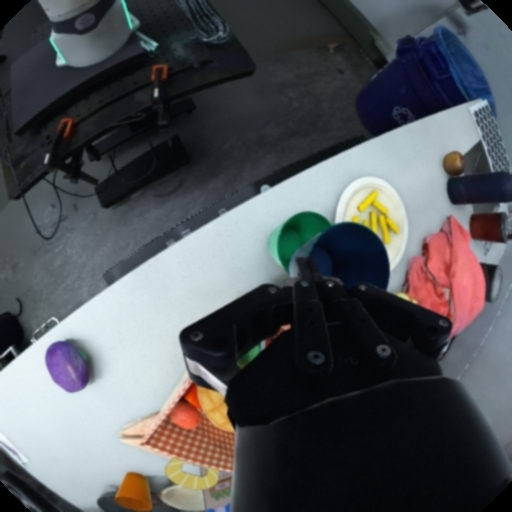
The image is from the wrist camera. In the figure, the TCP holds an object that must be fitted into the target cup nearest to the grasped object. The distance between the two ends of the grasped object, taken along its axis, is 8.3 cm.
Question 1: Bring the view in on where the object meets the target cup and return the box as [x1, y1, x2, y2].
[190, 150, 400, 360]
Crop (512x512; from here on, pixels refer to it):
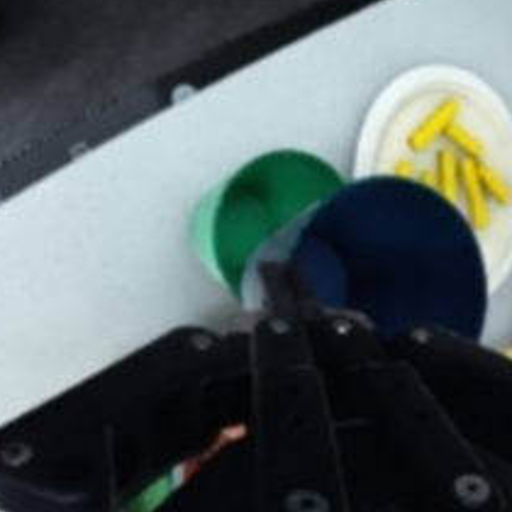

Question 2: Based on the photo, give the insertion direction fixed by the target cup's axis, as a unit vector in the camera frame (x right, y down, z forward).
[-0.24, -0.09, 0.97]

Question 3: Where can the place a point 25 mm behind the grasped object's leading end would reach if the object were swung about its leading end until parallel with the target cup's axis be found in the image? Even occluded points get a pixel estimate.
[324, 296]

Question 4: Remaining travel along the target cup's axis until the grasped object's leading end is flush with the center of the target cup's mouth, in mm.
Hard to tell at this size: roughly 0 to 24 mm. A closer look would help.

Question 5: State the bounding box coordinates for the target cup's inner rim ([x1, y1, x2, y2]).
[215, 152, 358, 314]

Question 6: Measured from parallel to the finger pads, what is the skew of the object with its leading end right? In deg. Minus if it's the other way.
-10

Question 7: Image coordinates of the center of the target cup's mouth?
[291, 233]

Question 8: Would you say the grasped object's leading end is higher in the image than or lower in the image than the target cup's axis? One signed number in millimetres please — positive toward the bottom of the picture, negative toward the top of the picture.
23.7

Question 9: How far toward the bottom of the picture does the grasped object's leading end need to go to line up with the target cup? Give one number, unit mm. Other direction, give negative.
-23.7

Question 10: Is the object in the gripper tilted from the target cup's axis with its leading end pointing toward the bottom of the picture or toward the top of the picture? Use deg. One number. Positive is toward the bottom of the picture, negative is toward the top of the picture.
4

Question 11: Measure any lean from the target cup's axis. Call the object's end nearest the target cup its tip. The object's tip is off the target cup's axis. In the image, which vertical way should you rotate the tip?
Up

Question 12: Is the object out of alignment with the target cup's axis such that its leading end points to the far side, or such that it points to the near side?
Far side

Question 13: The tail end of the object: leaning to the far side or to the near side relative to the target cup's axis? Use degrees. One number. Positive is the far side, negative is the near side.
-6

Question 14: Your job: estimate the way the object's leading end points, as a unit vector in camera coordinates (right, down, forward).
[-0.15, 0.00, 0.99]

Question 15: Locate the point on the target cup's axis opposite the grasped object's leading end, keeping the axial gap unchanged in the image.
[306, 235]

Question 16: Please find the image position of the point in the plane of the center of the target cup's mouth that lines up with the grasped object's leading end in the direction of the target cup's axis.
[282, 284]

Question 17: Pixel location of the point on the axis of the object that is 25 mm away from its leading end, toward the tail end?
[319, 291]

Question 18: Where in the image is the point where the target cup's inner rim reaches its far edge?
[357, 248]
